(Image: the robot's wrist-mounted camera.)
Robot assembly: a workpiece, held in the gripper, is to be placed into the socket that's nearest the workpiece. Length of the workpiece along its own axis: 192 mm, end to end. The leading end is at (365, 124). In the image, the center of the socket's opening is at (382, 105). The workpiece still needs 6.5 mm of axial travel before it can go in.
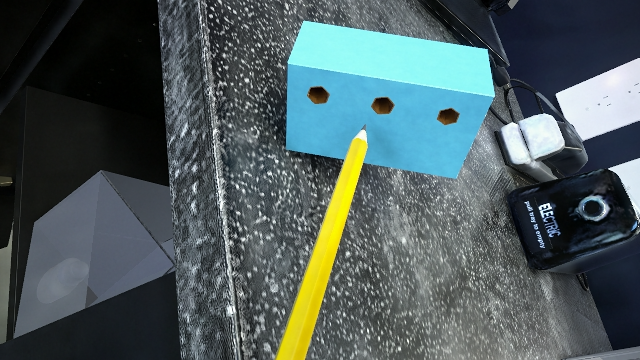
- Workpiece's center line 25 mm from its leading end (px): (353, 160)
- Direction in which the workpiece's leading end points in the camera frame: [0.25, -0.63, 0.74]
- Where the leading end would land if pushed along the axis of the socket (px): (366, 114)
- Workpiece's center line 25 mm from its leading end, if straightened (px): (358, 168)
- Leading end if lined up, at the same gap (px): (381, 115)
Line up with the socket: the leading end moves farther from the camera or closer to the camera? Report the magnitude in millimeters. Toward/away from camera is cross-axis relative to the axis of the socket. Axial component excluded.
5.7 mm closer
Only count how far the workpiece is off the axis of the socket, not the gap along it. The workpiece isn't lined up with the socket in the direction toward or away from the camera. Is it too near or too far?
Too far
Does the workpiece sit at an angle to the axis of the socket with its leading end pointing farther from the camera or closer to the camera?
Farther
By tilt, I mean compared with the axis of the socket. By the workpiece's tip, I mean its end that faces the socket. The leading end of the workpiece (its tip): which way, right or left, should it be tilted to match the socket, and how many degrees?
Left, 5.1°
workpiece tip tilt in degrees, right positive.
5.1
